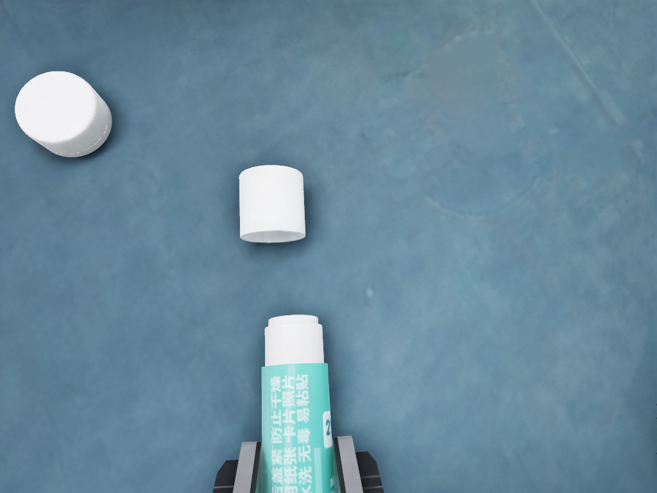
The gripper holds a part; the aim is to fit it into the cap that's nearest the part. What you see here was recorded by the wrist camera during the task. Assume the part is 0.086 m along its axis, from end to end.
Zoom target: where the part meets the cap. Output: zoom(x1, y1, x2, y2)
zoom(90, 103, 480, 493)
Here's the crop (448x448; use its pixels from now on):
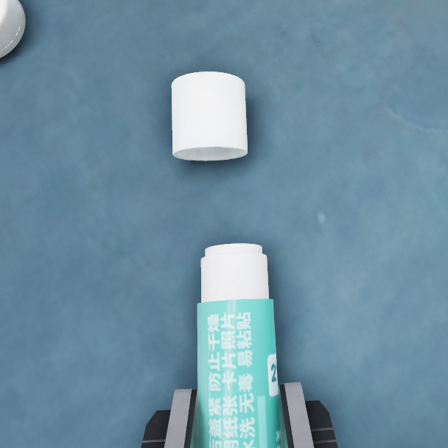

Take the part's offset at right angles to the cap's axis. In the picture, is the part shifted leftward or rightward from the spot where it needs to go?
It's shifted rightward.

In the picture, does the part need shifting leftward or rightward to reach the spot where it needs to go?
It needs shifting leftward.

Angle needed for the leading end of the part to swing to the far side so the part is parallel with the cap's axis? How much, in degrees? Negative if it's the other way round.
-9

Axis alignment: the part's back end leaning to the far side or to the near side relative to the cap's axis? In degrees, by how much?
9° to the near side

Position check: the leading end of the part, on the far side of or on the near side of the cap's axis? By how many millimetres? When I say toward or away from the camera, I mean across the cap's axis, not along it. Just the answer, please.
0 mm
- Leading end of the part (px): [233, 248]
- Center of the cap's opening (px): [210, 154]
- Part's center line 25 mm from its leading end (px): [236, 328]
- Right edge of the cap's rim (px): [243, 153]
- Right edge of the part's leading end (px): [261, 247]
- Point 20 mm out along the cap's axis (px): [212, 213]
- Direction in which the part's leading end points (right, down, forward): [-0.06, -0.95, 0.32]

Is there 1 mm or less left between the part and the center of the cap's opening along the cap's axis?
No
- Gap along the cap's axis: 32 mm
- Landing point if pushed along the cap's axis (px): [230, 153]
